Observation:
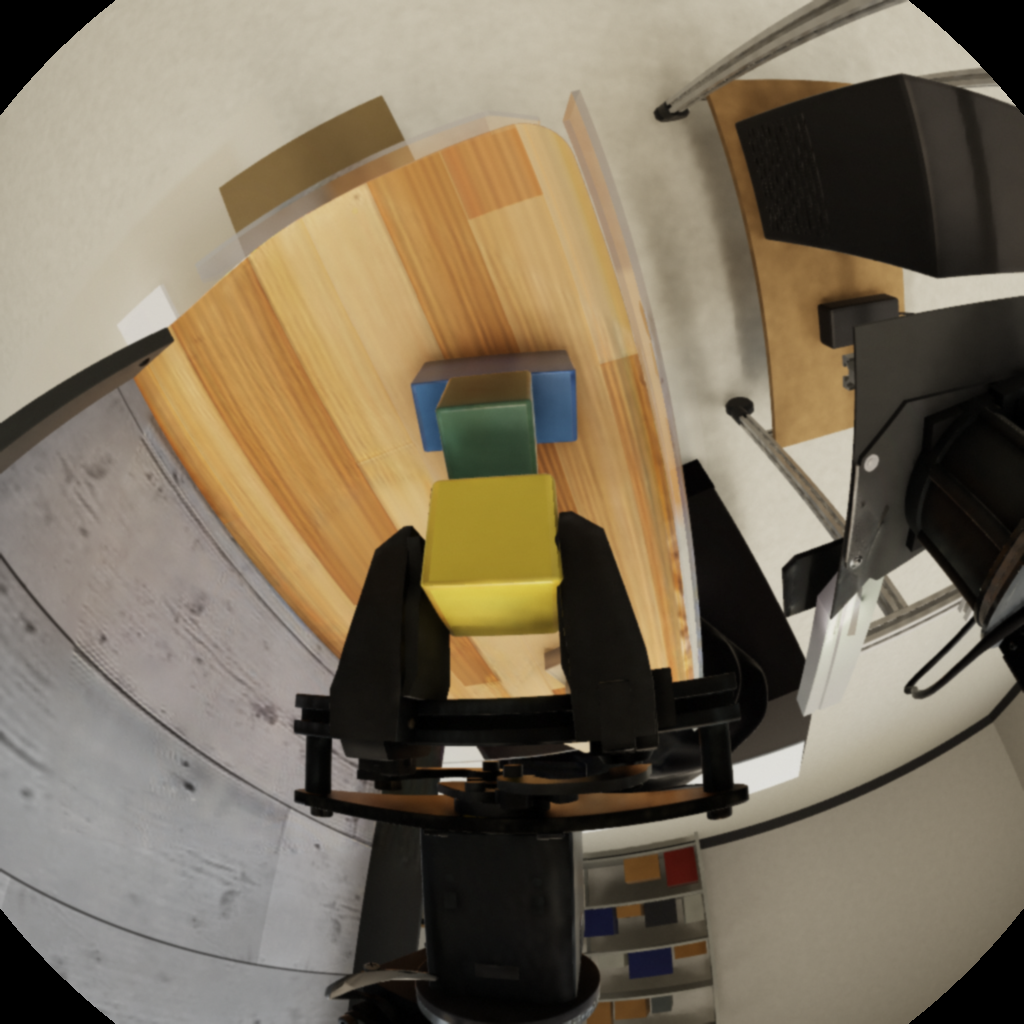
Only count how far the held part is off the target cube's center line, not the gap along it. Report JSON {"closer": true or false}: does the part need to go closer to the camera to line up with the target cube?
{"closer": true}

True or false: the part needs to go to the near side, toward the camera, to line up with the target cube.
True

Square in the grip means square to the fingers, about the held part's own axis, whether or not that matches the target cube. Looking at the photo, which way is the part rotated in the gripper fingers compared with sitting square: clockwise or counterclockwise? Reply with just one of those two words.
clockwise

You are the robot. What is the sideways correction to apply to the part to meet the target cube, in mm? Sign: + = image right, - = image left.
-4.9 mm

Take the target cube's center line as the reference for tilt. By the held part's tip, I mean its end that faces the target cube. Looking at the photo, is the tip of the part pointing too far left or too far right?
It's pointing too far left.

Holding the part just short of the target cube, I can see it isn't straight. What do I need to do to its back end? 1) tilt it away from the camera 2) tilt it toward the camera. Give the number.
2

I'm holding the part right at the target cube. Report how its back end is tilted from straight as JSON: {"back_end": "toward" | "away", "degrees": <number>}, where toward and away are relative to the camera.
{"back_end": "away", "degrees": 18}
